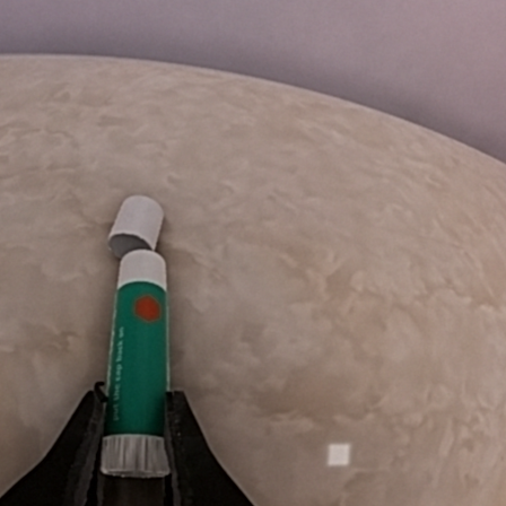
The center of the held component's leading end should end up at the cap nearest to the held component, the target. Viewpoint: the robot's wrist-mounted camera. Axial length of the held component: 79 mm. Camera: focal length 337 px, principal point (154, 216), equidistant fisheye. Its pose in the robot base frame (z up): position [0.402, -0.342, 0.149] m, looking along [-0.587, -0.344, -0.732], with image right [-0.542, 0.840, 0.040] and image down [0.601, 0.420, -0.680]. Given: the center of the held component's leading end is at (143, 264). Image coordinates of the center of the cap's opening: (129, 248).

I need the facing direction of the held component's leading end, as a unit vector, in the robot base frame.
[-0.84, -0.53, -0.12]

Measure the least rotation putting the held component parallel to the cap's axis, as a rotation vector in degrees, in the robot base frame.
[-3, 7, -12]

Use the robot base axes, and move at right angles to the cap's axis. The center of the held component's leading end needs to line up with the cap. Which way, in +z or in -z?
+z

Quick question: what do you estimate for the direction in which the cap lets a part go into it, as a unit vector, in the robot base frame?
[-0.94, -0.35, 0.00]

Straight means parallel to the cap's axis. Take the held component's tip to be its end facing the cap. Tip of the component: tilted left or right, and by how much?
Left by 10°

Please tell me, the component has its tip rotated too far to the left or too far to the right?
Too far to the left.

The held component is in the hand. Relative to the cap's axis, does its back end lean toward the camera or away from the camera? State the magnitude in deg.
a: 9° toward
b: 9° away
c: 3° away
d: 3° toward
a

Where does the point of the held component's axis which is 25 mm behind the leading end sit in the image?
(140, 317)

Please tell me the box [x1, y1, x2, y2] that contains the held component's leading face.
[120, 249, 165, 278]

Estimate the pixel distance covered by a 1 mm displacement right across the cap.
2.5

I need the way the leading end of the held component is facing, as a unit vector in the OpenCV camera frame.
[0.01, -0.64, 0.77]

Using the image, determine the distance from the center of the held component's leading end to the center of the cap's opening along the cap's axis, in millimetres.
5.4

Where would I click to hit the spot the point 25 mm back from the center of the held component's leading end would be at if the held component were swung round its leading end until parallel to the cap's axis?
(126, 319)

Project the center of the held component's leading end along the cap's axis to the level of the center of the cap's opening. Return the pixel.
(146, 254)

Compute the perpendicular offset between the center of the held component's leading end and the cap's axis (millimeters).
7.1
